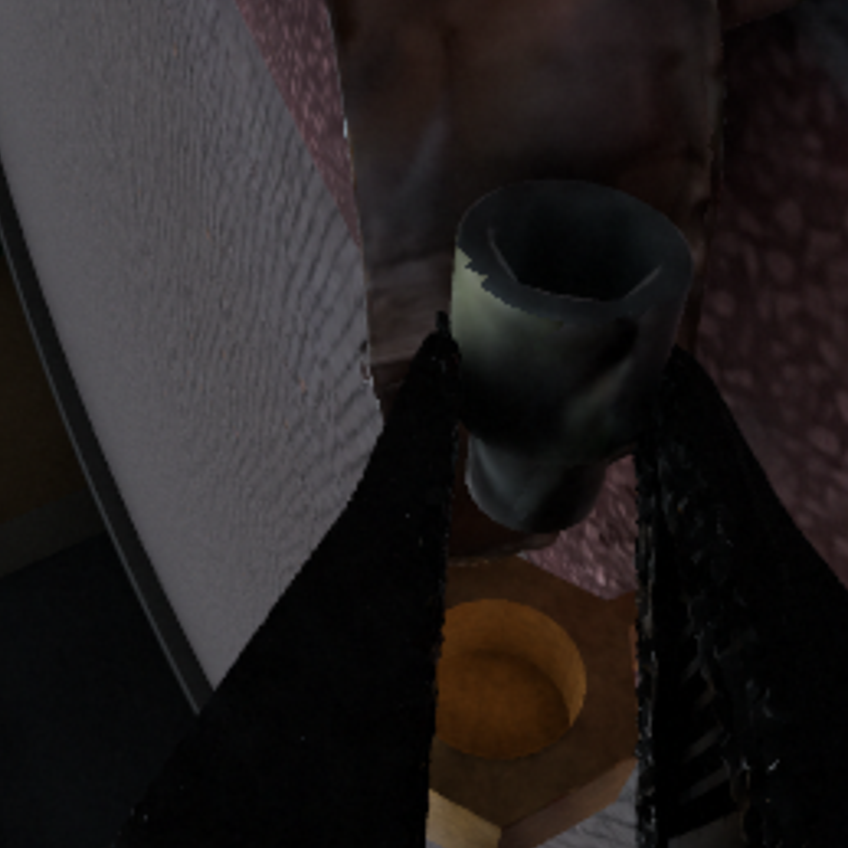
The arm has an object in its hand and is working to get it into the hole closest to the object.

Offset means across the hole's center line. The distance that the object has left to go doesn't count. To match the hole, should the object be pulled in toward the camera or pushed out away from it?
Pulled in
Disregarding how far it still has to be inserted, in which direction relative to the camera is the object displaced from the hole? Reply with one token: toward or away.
away
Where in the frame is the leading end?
(534, 481)
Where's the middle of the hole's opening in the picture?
(496, 675)
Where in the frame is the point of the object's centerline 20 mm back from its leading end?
(551, 383)
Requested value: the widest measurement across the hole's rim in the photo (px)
181
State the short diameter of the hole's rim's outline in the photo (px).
158
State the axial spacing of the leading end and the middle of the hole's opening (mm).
43
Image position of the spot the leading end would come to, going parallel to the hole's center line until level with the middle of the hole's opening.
(507, 629)
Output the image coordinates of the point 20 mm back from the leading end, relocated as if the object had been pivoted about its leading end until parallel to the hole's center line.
(551, 384)
